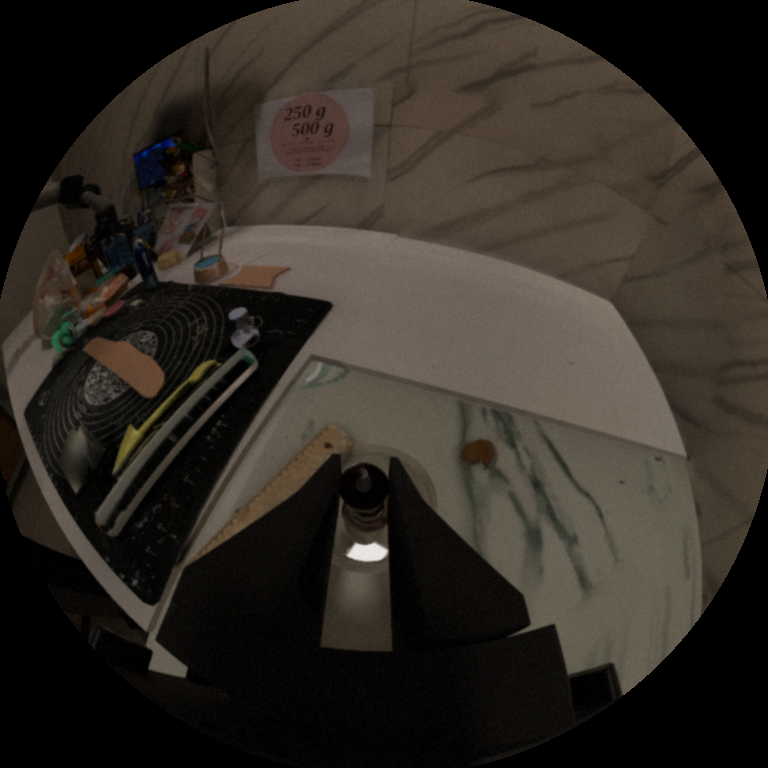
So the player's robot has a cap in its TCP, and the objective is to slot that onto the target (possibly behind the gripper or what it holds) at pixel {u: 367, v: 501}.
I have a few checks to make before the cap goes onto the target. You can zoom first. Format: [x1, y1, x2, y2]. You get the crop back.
[320, 400, 450, 530]
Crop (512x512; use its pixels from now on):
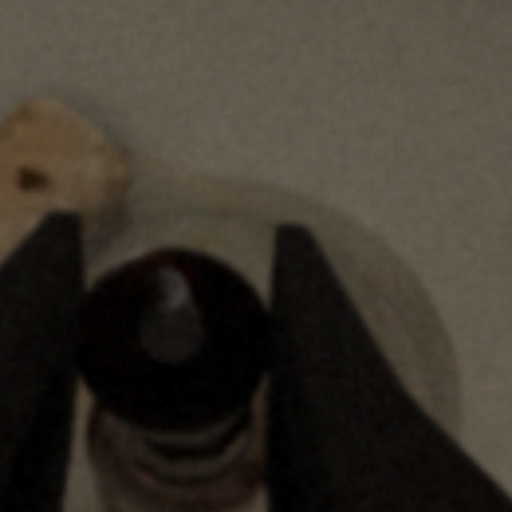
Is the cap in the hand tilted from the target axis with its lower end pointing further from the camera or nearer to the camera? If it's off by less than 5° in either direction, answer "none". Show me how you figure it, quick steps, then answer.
If it were straight, the cap would be seen about 18° from end-on
It's seen about 7° from end-on
Its upper end leans 18 - 7 = 11° nearer to the camera, so its lower end points further from the camera
Answer: Further
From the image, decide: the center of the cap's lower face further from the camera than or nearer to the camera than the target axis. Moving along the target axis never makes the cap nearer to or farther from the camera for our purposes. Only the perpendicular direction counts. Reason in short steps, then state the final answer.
Lower end at [174, 356], target at [188, 399]
Gap along the axis ≈ 4.1 mm
Pushed straight on, it lands at [174, 366]
Its miss has a component of 31.7 px further from the camera
Scale that way ≈ 7.93 px/mm
Offset = 31.7 / 7.93 = 4.0 mm
Answer: Further
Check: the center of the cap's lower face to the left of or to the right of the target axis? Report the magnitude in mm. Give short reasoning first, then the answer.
Lower end at [174, 356], target at [188, 399]
Gap along the axis ≈ 4.1 mm
Pushed straight on, it lands at [174, 366]
Its miss has a component of 15.8 px to the left
Scale that way ≈ 8.53 px/mm
Offset = 15.8 / 8.53 = 1.9 mm
Answer: Left, 1.9 mm
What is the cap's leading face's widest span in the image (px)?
178 px
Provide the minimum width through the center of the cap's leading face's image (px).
169 px
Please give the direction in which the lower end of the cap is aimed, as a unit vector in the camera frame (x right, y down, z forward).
[-0.05, 0.50, 0.87]
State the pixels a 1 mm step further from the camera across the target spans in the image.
8.0
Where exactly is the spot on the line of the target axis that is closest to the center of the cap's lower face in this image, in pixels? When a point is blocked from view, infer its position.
[189, 389]
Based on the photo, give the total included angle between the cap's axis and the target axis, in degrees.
11°
